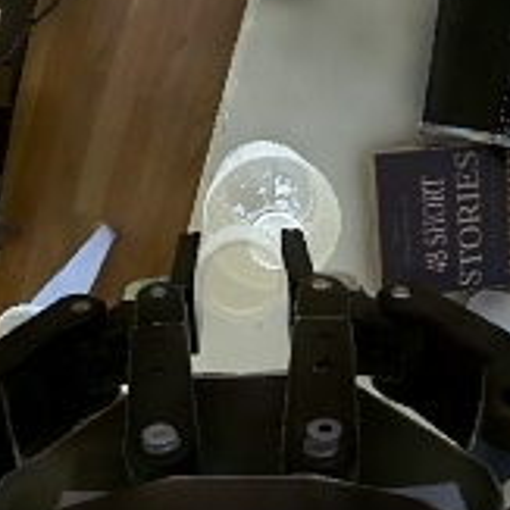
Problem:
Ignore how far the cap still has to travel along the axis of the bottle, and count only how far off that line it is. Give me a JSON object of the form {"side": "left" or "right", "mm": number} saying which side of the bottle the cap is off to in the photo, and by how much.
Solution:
{"side": "left", "mm": 14}
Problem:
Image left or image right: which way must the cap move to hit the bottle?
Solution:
Image right
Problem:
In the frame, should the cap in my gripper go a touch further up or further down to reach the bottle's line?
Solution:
down
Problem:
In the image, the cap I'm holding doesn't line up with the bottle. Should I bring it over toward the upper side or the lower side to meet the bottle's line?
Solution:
lower
